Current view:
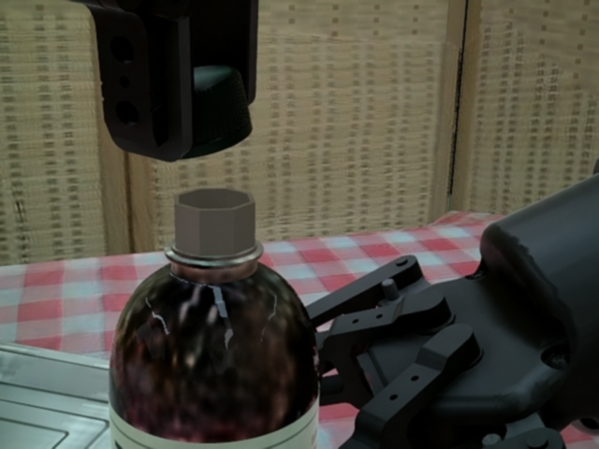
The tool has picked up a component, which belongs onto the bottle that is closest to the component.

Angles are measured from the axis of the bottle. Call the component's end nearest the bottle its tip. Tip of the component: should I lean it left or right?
Left.
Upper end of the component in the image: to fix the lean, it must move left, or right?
right
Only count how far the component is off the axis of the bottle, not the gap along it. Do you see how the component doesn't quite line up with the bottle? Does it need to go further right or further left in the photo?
It needs to go further right.
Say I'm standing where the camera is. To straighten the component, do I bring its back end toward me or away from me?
Away
